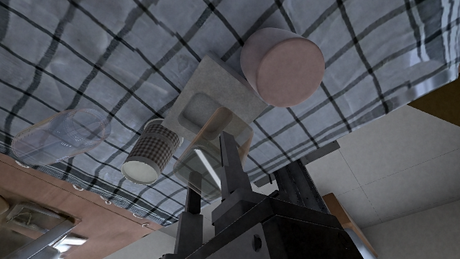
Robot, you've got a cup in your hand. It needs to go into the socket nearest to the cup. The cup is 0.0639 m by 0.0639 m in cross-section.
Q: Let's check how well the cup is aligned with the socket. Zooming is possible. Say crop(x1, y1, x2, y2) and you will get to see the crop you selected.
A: crop(170, 70, 320, 220)
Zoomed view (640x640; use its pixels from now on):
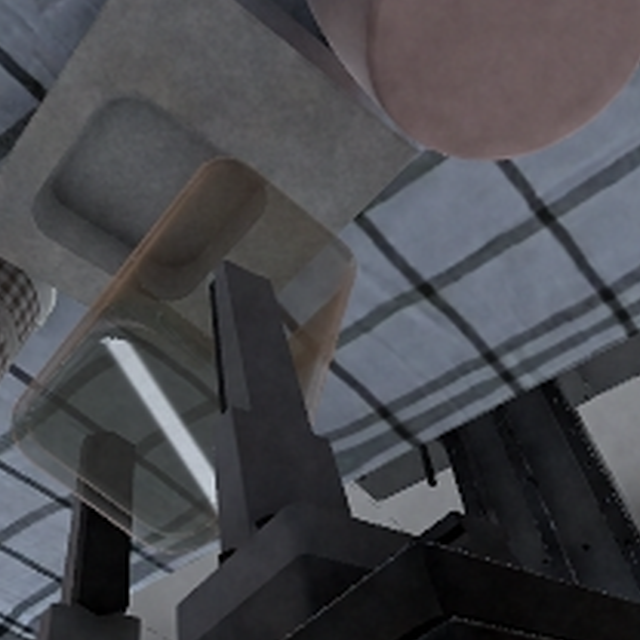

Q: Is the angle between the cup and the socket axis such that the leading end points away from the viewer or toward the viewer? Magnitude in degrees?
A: away, 5.5°

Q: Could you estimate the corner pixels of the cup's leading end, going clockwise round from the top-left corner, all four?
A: (222, 139), (373, 265), (255, 377), (119, 270)

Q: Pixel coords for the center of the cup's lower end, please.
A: (240, 267)

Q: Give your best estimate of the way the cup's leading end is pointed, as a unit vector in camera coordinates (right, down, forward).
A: [0.20, -0.41, 0.89]

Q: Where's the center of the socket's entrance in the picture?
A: (148, 207)

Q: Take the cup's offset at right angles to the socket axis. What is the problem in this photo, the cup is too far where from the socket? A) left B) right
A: B

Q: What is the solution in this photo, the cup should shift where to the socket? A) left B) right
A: A

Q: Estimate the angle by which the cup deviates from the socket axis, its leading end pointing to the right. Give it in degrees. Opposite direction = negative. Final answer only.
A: 12.7

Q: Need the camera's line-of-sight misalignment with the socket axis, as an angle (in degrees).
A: 29.8°

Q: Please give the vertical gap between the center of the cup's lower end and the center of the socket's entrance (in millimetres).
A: 10 mm

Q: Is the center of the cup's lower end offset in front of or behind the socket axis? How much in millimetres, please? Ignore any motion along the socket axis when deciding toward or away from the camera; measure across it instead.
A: behind, 13 mm

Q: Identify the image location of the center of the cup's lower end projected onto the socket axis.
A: (144, 220)

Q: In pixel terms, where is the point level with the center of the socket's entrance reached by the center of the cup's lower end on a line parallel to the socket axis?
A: (240, 253)

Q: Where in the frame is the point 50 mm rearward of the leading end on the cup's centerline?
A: (199, 344)

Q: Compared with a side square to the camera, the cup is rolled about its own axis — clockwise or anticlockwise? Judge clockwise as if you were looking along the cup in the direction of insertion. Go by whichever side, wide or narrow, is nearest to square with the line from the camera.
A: clockwise
